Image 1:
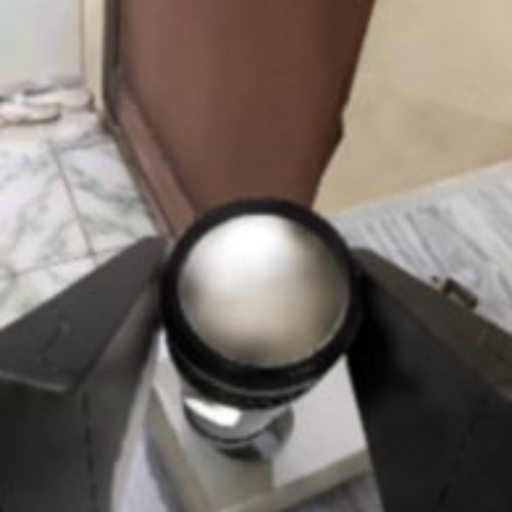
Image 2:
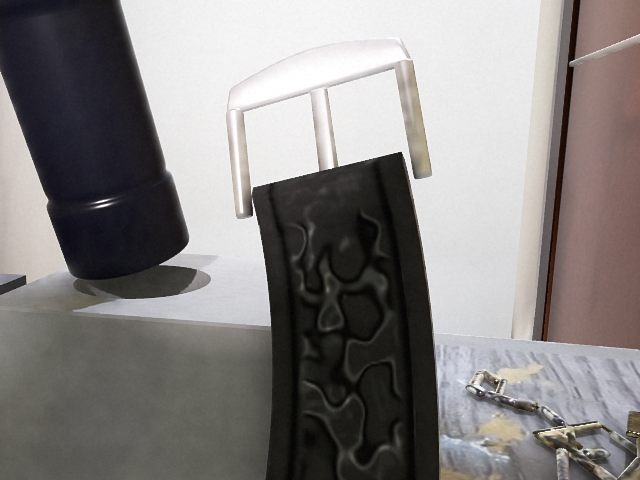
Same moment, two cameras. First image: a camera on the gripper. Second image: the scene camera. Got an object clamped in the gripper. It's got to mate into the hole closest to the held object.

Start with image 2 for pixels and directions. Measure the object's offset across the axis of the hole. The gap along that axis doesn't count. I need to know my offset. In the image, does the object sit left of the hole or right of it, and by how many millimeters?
Left of it, 2.6 mm
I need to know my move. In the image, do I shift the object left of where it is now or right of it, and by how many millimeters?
Right of it, 2.6 mm
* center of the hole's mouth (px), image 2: (144, 280)
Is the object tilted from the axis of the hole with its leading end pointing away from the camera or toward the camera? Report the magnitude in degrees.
away, 7°
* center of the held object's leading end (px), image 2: (131, 254)
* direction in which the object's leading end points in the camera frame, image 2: [0.18, 0.91, 0.37]
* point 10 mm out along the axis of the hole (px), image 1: (252, 404)
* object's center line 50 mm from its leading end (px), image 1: (239, 367)
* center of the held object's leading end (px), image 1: (228, 404)
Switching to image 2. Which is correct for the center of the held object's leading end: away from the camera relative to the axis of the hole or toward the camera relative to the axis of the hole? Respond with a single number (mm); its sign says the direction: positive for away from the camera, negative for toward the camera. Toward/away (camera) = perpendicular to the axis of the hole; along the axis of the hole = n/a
6.3
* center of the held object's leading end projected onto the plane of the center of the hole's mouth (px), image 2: (131, 274)
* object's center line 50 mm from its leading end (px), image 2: (59, 30)
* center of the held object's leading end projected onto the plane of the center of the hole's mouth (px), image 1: (226, 410)
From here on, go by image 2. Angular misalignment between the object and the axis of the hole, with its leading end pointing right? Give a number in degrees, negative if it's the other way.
14
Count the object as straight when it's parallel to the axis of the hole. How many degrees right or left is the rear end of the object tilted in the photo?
14° left.
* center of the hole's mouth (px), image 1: (247, 417)
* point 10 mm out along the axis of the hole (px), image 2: (142, 236)
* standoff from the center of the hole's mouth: 4.7 mm
